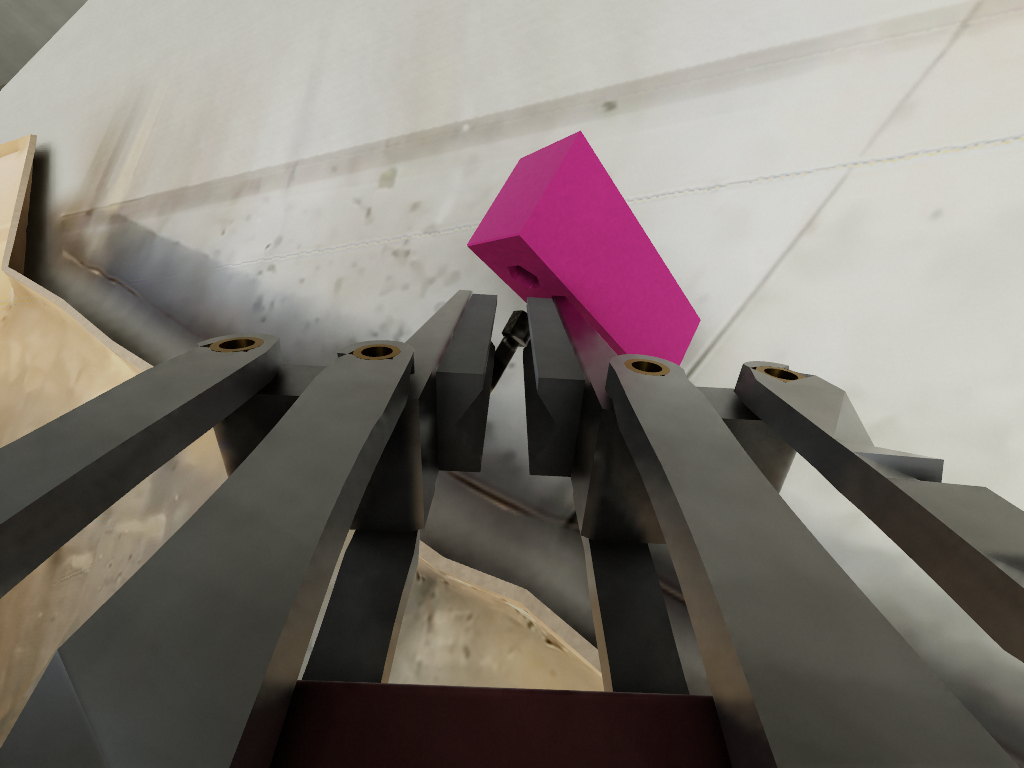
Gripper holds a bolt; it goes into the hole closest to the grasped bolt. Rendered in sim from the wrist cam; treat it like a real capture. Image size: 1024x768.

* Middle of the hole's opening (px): [524, 277]
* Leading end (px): [526, 317]
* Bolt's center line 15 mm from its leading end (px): [504, 357]
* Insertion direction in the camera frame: [0.47, -0.86, 0.18]
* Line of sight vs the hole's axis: 66°
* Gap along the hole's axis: 12 mm
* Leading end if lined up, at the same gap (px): [506, 308]
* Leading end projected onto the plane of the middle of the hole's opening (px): [543, 286]
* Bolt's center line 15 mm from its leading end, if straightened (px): [503, 357]
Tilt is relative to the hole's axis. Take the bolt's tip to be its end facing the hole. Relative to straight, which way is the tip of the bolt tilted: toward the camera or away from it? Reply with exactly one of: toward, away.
away
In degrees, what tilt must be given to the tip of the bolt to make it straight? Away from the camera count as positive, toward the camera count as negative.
-3°
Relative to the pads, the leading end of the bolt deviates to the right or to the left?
Right
